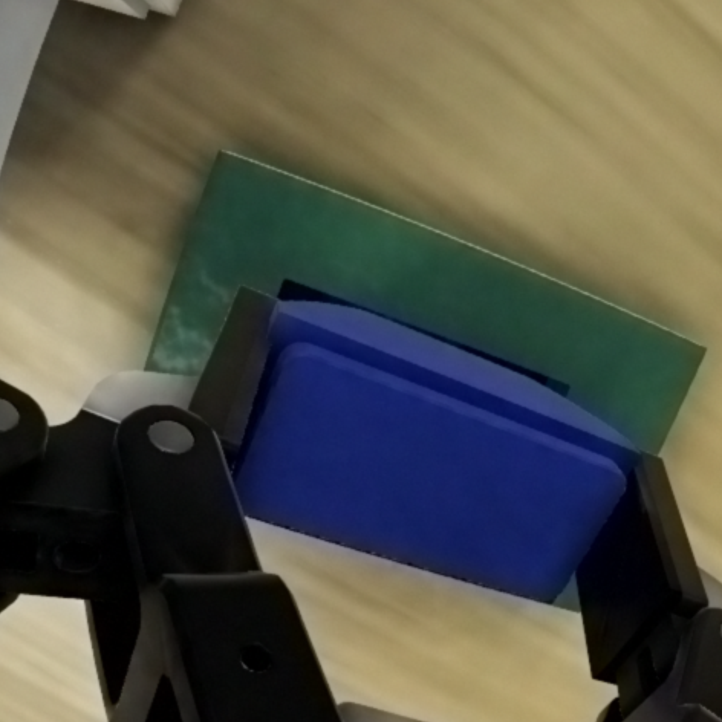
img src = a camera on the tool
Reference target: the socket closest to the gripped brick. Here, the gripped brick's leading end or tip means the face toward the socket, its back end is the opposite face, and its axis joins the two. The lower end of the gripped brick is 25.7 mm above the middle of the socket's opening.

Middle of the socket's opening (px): [403, 405]
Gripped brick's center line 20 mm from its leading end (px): [432, 480]
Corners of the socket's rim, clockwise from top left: [284, 278], [571, 385], [511, 519], [231, 427]
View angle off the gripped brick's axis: 27°
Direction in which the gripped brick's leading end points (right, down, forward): [-0.24, -0.43, 0.87]
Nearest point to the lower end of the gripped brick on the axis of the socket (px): [419, 446]
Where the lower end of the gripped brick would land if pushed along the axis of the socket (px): [396, 387]
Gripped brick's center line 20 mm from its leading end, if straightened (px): [426, 465]

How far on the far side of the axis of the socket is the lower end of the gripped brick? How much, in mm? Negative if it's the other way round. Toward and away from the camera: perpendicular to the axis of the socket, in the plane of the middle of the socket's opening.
-4.3

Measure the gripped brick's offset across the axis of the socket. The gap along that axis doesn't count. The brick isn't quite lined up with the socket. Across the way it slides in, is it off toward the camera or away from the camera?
toward

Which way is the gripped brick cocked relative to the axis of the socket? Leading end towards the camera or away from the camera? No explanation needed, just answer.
Towards

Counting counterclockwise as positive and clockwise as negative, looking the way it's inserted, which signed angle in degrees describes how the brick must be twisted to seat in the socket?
3°

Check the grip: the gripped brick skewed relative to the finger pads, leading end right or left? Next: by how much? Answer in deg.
Left, 6°
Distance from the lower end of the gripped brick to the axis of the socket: 4.3 mm
